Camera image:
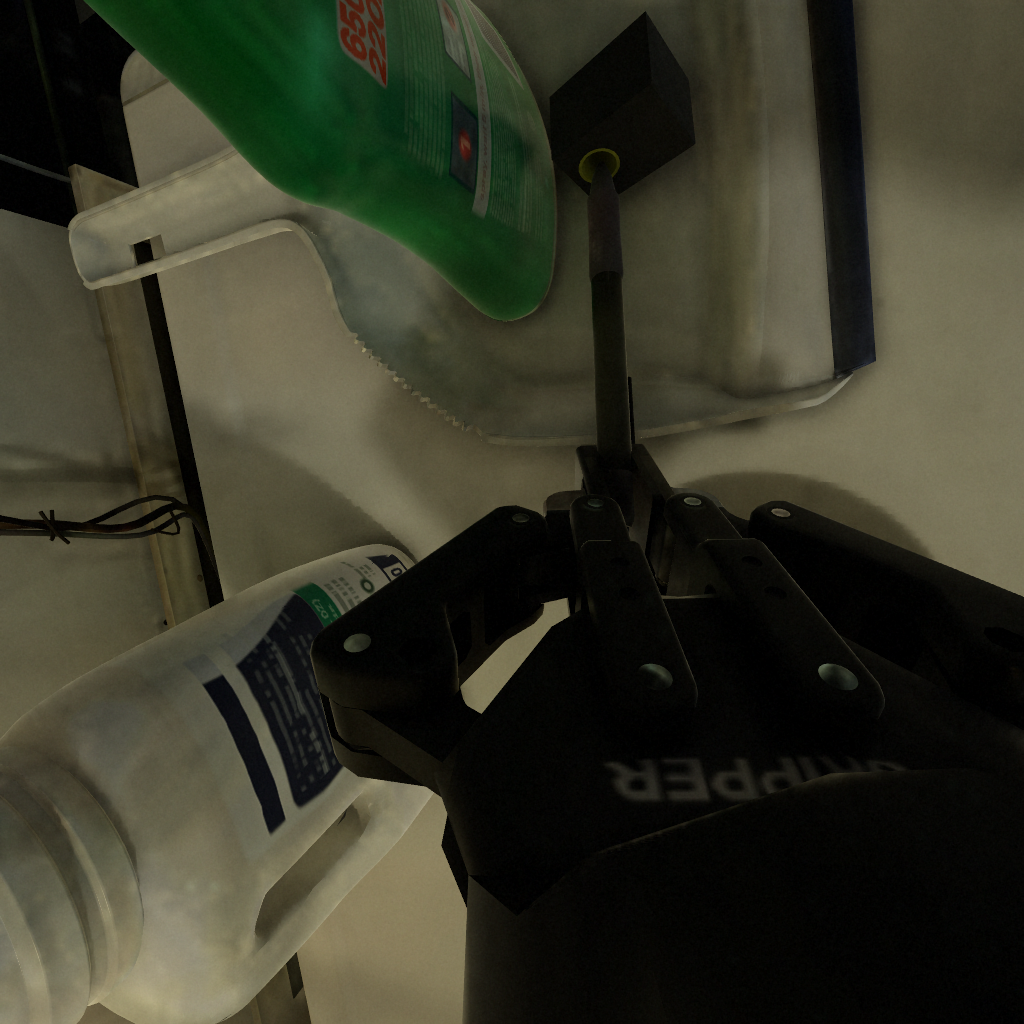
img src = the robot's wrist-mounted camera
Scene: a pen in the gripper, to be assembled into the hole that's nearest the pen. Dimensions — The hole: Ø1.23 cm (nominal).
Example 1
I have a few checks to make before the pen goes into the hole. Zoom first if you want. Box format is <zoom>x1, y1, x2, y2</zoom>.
<zoom>520, 90, 700, 270</zoom>
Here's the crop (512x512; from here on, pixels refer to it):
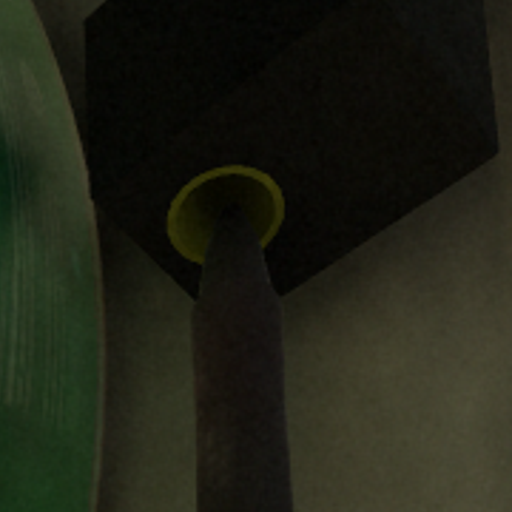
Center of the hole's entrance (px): (225, 217)
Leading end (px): (231, 211)
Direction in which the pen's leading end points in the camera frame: [0.01, -0.97, 0.26]
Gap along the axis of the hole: 1.8 mm
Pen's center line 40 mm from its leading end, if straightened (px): (247, 493)
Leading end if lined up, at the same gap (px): (225, 229)
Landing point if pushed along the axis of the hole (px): (230, 199)
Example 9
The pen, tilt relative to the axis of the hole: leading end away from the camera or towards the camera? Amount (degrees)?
Away, 2.0 degrees
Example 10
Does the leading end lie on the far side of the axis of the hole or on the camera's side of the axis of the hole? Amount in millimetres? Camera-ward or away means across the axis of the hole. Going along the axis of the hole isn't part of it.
Camera's side, 2.4 mm
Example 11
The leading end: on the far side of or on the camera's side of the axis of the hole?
Camera's side
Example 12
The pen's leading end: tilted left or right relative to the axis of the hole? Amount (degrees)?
Right, 0.6 degrees
